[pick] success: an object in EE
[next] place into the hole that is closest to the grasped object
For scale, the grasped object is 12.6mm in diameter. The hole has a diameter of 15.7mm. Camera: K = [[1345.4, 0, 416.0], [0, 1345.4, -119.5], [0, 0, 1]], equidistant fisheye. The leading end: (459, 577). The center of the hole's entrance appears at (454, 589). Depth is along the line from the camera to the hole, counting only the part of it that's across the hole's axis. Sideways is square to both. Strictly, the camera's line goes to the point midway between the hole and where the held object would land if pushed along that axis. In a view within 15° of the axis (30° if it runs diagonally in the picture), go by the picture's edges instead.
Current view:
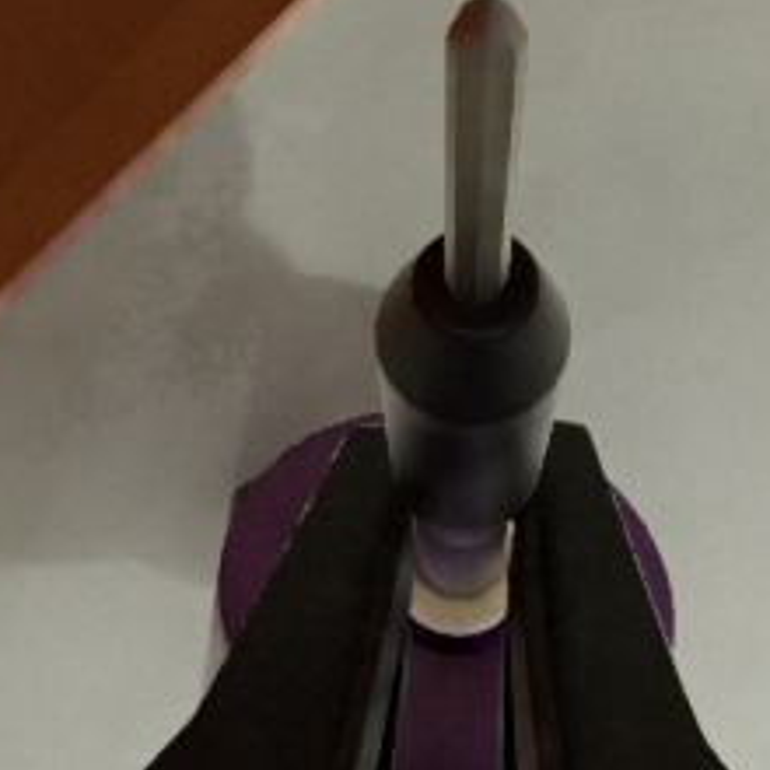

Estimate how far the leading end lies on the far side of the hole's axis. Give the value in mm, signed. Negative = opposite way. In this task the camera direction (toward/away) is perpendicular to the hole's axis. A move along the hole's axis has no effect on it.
-0.1
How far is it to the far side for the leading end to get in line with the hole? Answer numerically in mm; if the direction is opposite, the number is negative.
0.1
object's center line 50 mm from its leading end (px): (464, 478)
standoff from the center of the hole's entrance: 3.0 mm
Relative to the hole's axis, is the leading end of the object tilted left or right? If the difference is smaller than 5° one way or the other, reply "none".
none
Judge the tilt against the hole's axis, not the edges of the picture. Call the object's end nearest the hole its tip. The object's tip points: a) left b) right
b
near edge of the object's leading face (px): (434, 632)
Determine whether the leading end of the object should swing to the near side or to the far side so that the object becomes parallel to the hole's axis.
near side
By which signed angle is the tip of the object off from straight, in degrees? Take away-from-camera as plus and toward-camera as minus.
+23°
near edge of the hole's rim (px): (425, 649)
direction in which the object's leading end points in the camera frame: [0.02, 0.61, 0.79]
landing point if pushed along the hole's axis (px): (453, 590)
